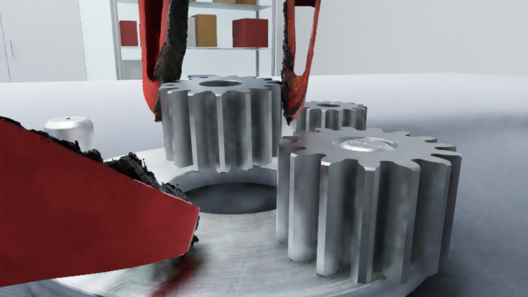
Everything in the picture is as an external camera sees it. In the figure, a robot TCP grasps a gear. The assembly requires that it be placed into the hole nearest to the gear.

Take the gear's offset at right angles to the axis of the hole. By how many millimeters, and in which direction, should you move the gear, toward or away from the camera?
5 mm toward the camera
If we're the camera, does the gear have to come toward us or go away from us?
toward us
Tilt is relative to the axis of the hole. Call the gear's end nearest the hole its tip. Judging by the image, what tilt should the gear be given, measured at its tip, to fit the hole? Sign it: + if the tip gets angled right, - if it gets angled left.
-2°
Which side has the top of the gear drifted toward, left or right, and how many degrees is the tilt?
Left, 2°
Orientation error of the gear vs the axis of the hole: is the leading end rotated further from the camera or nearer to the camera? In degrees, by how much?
further, 4°
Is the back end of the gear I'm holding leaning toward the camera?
Yes.
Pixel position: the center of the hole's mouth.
(235, 185)
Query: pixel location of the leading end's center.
(224, 152)
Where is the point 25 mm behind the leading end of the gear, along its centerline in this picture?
(221, 84)
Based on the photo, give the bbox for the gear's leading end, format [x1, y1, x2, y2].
[166, 136, 281, 173]
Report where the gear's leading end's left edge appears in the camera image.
(166, 154)
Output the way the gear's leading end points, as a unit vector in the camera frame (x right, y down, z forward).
[0.02, 0.95, 0.31]
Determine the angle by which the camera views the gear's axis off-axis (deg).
71°
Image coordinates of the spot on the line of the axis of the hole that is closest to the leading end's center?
(235, 155)
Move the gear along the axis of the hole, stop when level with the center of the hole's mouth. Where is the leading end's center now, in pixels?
(225, 180)
